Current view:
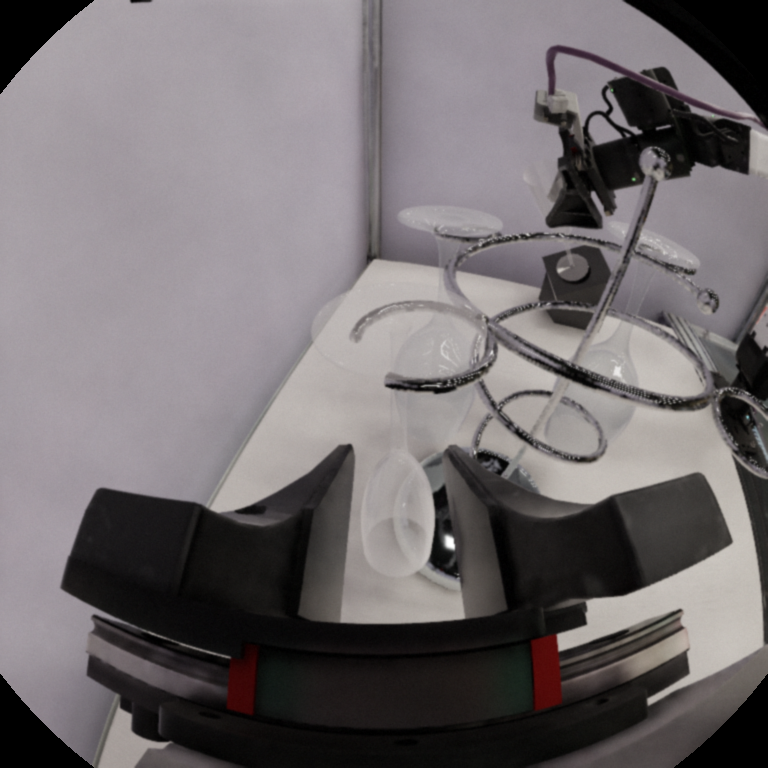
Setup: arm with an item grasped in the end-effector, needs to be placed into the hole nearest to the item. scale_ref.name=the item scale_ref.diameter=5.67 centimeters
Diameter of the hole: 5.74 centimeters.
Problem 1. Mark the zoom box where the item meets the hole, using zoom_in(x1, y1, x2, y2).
zoom_in(510, 170, 650, 310)
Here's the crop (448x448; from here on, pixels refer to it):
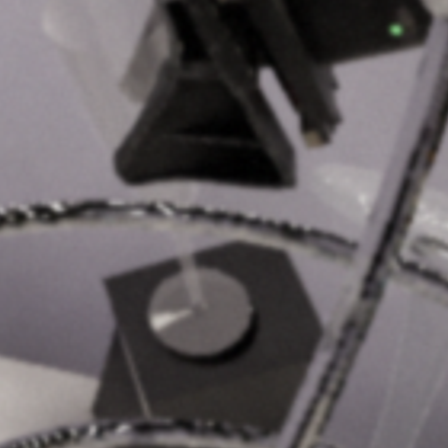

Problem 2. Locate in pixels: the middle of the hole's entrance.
(206, 322)

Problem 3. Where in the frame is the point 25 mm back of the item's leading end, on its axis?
(192, 283)

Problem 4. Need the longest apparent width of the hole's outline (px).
104 px

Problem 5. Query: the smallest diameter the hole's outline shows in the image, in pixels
85 px

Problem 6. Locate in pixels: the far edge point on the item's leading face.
(191, 270)

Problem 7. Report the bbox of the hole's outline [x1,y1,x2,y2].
[154, 280, 258, 366]

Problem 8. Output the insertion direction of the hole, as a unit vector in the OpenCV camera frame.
[0.55, 0.33, 0.77]

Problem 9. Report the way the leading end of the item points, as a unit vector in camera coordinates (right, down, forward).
[0.59, 0.30, 0.75]

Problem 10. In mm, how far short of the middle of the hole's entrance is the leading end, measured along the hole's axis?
Unclear from this far: about 0 to 55 mm. A closer look would settle it.

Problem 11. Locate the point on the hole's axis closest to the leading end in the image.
(205, 317)

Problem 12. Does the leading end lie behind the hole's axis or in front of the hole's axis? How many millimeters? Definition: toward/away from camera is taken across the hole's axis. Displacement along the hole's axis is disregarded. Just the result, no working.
Behind, 4 mm

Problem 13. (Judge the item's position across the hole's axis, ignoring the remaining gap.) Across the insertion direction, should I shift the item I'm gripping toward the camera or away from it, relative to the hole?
I should shift it toward the camera.

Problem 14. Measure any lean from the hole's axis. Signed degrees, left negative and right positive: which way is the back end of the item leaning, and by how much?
-2°

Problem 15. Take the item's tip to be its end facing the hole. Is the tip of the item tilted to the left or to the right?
The tip is tilted to the right.
